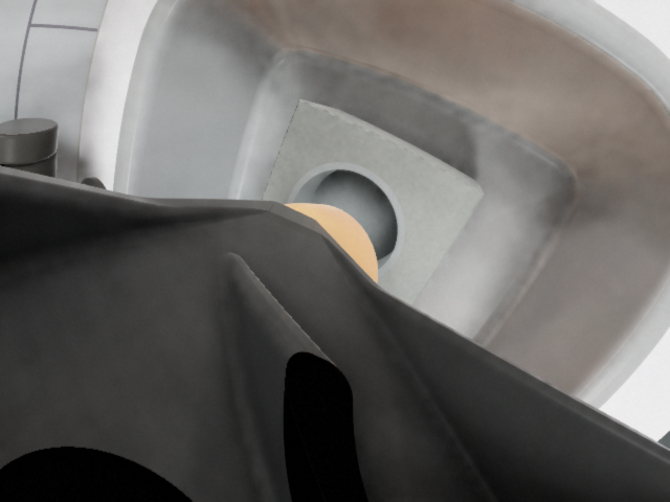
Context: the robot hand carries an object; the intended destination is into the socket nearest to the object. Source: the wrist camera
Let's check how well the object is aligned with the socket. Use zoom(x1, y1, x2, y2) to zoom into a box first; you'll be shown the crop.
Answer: zoom(220, 150, 450, 380)
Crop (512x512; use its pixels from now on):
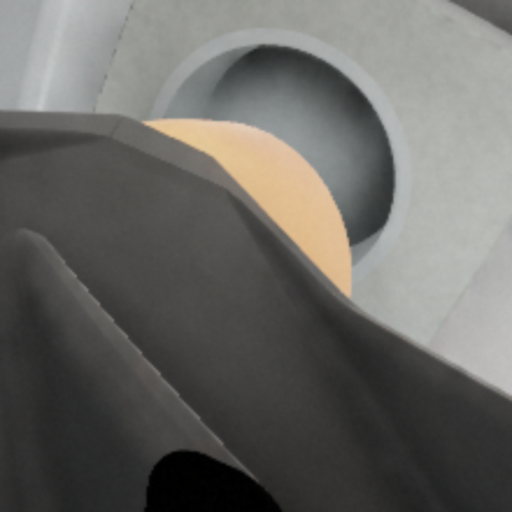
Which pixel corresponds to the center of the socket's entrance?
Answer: (268, 172)
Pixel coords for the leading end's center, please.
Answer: (219, 263)
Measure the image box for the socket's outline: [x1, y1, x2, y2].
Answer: [157, 44, 395, 288]
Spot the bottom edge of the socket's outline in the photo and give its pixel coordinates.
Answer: (268, 289)
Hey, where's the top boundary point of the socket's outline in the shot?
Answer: (269, 44)
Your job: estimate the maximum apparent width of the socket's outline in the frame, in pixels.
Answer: 252 px
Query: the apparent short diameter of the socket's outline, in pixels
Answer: 228 px
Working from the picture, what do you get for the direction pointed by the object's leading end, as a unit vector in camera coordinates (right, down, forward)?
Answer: [0.43, -0.11, 0.89]
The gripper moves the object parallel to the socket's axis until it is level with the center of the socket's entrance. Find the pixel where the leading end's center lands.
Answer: (266, 223)
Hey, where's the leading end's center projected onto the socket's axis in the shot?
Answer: (220, 205)
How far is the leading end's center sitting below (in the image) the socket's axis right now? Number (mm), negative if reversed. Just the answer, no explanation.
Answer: +8.1
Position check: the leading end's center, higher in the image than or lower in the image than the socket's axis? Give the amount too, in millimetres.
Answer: lower, 8.1 mm
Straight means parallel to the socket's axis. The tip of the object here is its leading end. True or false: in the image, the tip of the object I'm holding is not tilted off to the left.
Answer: True
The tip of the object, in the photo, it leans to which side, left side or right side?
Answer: right
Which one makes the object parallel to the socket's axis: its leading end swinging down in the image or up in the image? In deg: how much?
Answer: up, 11°
